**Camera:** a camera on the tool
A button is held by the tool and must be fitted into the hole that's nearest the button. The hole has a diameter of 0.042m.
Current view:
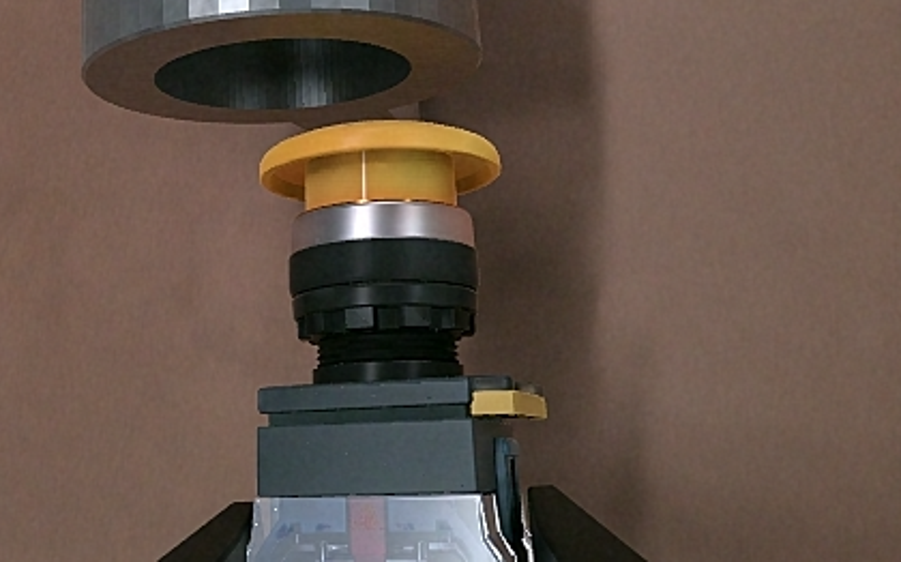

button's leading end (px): (378, 142)
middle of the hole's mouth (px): (283, 77)
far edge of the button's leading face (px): (376, 168)
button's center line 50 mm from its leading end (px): (393, 467)
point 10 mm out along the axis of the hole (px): (286, 137)
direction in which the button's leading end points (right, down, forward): [-0.03, -0.93, 0.36]
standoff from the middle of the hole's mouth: 11 mm
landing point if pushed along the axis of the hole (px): (373, 78)
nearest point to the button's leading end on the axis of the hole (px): (286, 142)

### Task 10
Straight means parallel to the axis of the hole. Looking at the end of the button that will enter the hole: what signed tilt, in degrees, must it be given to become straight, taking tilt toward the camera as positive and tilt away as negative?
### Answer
4°

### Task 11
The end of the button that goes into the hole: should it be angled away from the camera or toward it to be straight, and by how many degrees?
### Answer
Toward the camera, 4°

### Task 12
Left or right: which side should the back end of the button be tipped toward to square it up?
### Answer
Right

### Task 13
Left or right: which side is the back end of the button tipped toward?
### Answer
Left
